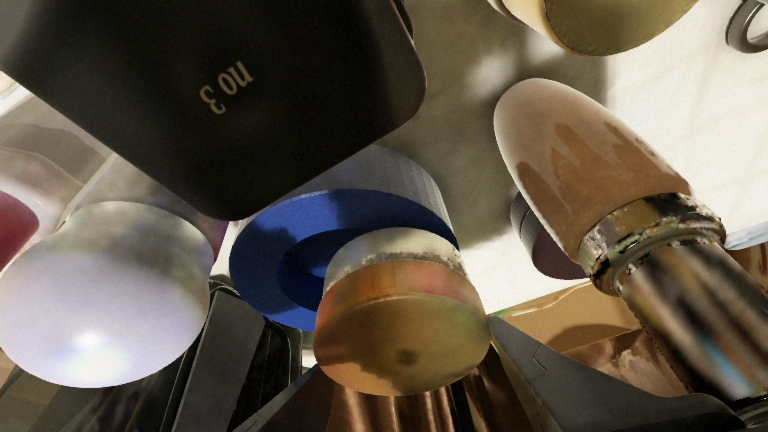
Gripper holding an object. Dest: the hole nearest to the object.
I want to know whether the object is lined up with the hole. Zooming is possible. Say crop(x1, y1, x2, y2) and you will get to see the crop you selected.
crop(230, 22, 640, 432)
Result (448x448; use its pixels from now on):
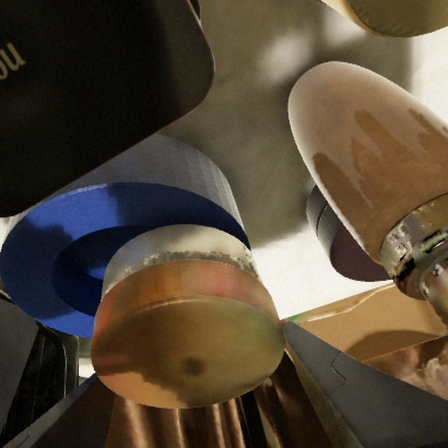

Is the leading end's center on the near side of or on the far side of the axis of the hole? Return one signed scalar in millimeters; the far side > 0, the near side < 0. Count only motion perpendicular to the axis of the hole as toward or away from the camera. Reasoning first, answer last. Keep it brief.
Leading end at (181, 282), hole at (129, 279)
Gap along the axis ≈ 9.0 mm
Pushed straight in, it lands at (178, 267)
Its miss has a component of 7.7 px to the near side
Scale that way ≈ 1.32 px/mm
Offset = 7.7 / 1.32 = 5.8 mm
Final answer: -5.8

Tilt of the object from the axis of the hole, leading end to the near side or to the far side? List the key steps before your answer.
If it were straight, the object would be seen about 54° from end-on
It's seen about 47° from end-on
Its rear end leans 54 - 47 = 7° to the near side, so its leading end points to the far side
Final answer: Far side

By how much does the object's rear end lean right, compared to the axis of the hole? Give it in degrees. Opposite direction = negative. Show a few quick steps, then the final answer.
Leading end at (181, 282)
30 mm back along its center line: (187, 341)
If it were straight, that would be at (190, 346)
The difference has a component of 3.2 px left
At about 2.59 px/mm, that's 3.2 / 2.59 = 1.2 mm
Its rear end leans asin(1.2 / 30) = 2° that way, so its leading end points right
Final answer: -2

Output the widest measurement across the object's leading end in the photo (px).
154 px

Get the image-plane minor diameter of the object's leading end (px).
107 px

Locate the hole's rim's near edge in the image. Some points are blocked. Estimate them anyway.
(121, 225)

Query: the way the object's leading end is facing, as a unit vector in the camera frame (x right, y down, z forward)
[-0.05, -0.59, 0.81]

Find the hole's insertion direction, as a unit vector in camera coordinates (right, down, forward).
[-0.10, -0.68, 0.73]

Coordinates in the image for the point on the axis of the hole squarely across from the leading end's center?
(130, 295)
